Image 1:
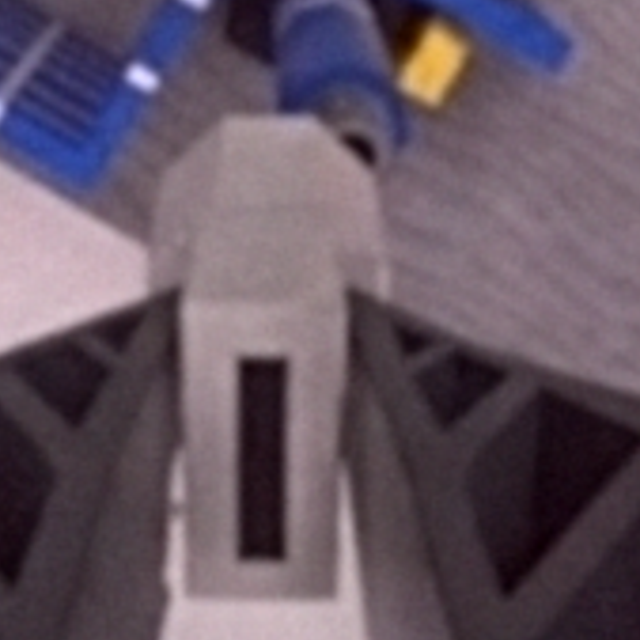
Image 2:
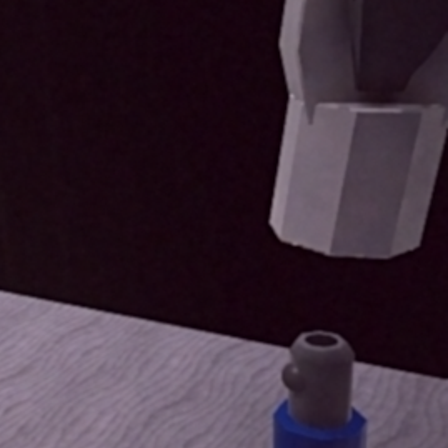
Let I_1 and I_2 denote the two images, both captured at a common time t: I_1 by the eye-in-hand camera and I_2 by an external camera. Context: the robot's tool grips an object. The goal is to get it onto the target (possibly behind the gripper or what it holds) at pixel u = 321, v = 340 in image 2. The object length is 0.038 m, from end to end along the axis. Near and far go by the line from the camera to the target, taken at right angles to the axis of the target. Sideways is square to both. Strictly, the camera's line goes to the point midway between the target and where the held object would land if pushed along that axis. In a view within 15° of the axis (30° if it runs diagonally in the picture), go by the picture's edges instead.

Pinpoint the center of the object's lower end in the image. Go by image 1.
[268, 213]
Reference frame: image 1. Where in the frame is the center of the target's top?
[351, 157]
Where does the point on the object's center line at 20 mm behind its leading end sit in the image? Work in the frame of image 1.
[265, 326]
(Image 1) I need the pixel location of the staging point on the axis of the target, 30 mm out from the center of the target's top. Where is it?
[372, 250]
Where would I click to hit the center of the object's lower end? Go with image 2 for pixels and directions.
[340, 235]
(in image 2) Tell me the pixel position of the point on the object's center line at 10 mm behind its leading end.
[355, 161]
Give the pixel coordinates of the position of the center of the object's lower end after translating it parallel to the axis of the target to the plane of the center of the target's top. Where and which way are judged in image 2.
[335, 364]
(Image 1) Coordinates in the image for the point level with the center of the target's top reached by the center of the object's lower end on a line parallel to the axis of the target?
[267, 158]
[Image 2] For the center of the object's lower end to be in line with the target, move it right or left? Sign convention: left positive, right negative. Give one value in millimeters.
1.9
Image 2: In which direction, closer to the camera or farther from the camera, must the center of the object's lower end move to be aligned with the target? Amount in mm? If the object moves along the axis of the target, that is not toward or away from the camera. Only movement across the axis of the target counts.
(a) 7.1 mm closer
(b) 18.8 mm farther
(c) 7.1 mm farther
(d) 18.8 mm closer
c
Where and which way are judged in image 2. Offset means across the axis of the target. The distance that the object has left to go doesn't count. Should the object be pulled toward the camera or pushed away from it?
pushed
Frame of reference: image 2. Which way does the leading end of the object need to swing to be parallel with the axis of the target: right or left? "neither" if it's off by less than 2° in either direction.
Right
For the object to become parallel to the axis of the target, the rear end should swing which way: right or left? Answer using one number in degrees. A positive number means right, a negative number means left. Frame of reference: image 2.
-7.6
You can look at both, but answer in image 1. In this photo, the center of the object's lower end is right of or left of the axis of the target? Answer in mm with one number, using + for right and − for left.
-7.3
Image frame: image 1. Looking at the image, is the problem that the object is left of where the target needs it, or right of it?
It's left of it.
